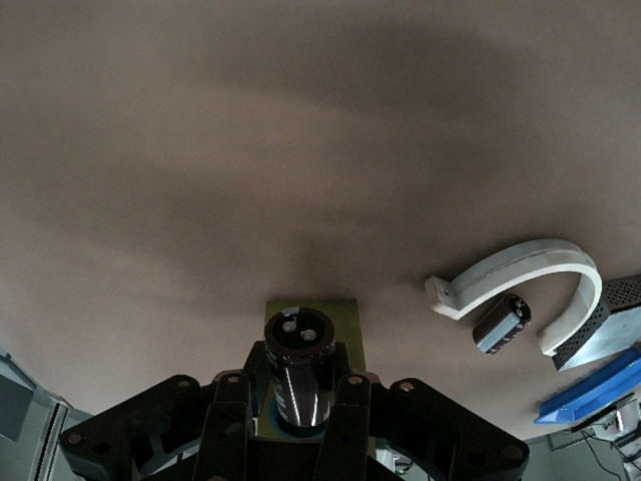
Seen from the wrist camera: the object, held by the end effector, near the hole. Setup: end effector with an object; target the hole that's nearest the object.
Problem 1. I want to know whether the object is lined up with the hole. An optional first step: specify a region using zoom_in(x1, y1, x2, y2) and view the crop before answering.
zoom_in(200, 271, 410, 481)
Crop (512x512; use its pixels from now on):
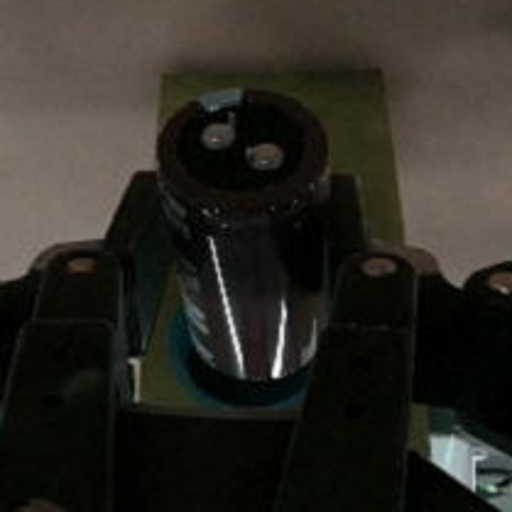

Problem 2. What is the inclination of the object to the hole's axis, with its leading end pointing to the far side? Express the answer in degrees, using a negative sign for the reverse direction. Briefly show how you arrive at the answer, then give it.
If it were straight, the object would be seen about 20° from end-on
It's seen about 31° from end-on
Its tail end leans 31 - 20 = 11° to the far side, so its leading end points to the near side
Answer: -11

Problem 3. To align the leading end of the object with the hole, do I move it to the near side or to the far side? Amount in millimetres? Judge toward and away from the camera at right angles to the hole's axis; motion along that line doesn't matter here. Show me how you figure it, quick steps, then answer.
Leading end at [258, 324], hole at [250, 340]
Gap along the axis ≈ 3.1 mm
Pushed straight in, it lands at [258, 329]
Its miss has a component of 10.2 px to the far side
Scale that way ≈ 4.0 px/mm
Offset = 10.2 / 4.0 = 2.6 mm
Answer: near side, 2.6 mm

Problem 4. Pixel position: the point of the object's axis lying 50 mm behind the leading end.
[244, 182]

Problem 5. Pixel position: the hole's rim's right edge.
[323, 331]

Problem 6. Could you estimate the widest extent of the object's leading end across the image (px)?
135 px

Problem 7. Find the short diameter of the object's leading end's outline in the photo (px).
110 px

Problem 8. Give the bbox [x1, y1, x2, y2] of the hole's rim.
[177, 276, 323, 408]

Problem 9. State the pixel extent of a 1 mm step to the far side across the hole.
4.0

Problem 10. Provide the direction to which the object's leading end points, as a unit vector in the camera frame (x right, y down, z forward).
[0.02, 0.87, 0.50]

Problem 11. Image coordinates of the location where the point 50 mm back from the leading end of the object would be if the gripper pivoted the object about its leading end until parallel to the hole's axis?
[247, 229]

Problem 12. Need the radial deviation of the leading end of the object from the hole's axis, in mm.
3.4 mm
